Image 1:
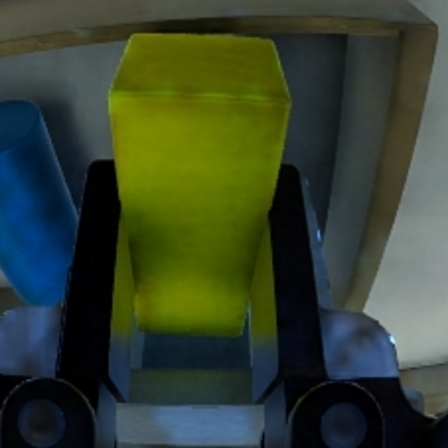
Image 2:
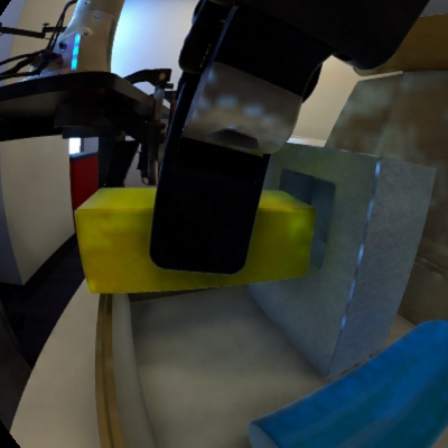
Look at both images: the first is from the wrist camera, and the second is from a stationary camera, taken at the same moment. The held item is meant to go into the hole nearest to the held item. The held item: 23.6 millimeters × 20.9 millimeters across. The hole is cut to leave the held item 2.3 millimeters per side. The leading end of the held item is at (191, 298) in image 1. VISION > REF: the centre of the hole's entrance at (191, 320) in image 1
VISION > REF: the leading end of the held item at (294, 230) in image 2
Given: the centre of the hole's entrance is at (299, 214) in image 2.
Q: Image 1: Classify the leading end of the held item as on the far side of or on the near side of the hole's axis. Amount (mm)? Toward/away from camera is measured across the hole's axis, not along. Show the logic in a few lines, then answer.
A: Image 1: leading end at (191, 298), hole at (191, 320)
Image 2: leading end at (294, 230), hole at (299, 214)
Let g be the gap along the axis, d the offset away from image 1's camera, and s the offset to the right in image 1
s ≈ 0.8 mm
In image 1 it looks 5.1 mm out along the axis: 0.53 g + 0.85 d - 0.01 s = 5.1
In image 2 it looks 2.1 mm out along the axis: 0.82 g + 0.09 d + 0.57 s = 2.1
Solving: g = 1.4 mm, d = 5.1 mm
Answer: far side, 5.1 mm
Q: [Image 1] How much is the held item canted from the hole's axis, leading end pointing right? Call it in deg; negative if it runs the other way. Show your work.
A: Leading end at (191, 298)
50 mm back along its center line: (199, 118)
If it were straight, that would be at (163, 116)
The difference has a component of 35.1 px right
At about 6.4 px/mm, that's 35.1 / 6.4 = 5.5 mm
Its back end leans asin(5.5 / 50) = 6° that way, so its leading end points left
Answer: -6
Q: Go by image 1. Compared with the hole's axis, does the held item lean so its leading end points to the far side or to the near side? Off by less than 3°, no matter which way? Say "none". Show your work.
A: If it were straight, the held item would be seen about 35° from end-on
It's seen about 34° from end-on
Its back end leans 35 - 34 = 1° to the near side, so its leading end points to the far side
Answer: none
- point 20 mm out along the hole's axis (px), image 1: (182, 267)
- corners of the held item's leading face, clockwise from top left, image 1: (146, 261), (239, 266), (241, 338), (136, 333)
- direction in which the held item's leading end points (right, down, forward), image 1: [-0.01, 0.67, 0.74]
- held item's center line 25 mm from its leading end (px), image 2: (214, 233)
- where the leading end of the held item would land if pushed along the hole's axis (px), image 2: (297, 229)
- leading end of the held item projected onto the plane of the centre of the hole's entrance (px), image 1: (191, 301)
